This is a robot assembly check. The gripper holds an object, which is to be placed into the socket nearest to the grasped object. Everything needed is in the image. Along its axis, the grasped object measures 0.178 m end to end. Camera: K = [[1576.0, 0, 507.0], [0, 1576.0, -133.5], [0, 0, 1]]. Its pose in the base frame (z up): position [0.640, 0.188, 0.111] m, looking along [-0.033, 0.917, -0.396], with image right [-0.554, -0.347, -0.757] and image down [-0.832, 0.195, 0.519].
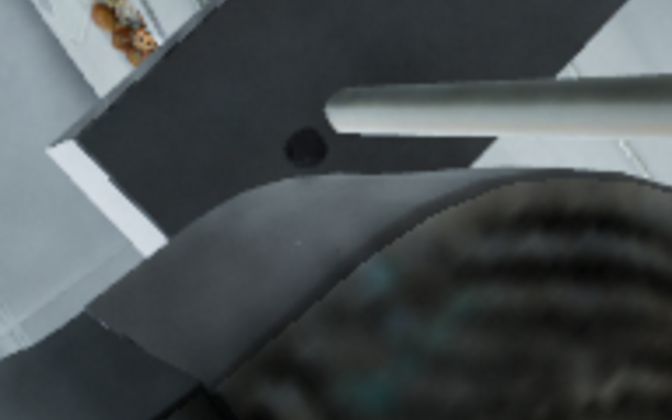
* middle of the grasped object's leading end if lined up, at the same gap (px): (376, 140)

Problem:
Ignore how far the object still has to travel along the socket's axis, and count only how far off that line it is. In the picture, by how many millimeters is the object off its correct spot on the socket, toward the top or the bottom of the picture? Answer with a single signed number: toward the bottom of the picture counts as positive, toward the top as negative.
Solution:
-3.1 mm

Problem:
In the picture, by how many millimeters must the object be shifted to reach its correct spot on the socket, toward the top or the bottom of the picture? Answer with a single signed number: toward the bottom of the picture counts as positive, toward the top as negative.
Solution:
+3.1 mm

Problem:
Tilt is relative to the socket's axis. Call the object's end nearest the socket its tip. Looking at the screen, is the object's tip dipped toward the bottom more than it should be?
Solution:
No

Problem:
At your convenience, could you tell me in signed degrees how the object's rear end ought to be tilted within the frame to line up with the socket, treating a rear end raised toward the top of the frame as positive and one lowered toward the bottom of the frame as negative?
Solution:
+3°
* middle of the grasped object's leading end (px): (346, 110)

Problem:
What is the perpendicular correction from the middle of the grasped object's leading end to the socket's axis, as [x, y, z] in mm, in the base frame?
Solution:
[-4.4, 0.0, -0.8]
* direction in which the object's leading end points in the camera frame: [-0.36, 0.14, 0.92]

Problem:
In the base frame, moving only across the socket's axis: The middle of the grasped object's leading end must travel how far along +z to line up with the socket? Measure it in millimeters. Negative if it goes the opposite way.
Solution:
-0.8

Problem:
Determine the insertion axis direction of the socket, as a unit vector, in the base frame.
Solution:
[0.00, 1.00, 0.00]
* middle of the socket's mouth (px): (306, 149)
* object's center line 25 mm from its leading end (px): (419, 109)
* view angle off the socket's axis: 13°
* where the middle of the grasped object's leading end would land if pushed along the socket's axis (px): (281, 123)
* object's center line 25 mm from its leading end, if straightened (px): (415, 95)

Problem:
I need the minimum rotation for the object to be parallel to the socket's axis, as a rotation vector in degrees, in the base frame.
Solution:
[1, 0, 3]
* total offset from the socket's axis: 4.5 mm
